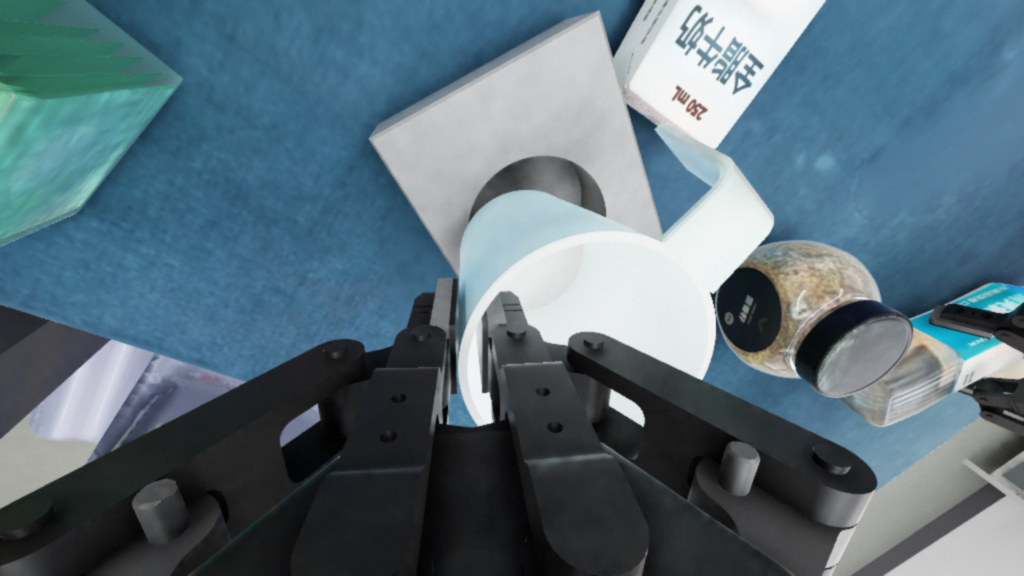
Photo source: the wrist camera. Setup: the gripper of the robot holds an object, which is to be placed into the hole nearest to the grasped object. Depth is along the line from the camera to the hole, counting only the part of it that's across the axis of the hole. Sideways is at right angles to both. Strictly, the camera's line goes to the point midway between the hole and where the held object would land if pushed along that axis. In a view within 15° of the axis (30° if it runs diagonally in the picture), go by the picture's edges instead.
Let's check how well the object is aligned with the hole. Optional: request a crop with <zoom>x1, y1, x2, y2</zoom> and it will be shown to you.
<zoom>350, 80, 660, 390</zoom>
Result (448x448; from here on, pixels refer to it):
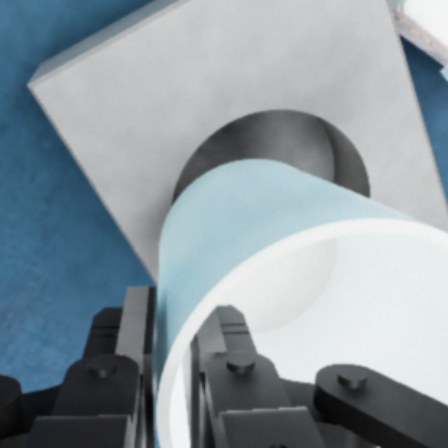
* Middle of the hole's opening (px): [273, 215]
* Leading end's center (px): [251, 252]
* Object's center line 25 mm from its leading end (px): [266, 276]
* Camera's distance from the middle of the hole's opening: 21.6 cm
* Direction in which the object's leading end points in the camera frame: [-0.17, -0.38, 0.91]
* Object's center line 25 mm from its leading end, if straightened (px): [268, 283]
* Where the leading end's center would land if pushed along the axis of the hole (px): [247, 245]
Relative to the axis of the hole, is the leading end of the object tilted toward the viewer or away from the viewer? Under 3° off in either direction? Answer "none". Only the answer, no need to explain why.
Away
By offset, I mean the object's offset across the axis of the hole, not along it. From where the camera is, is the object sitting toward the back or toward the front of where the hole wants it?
back
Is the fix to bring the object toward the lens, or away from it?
Toward the lens, 5 mm.
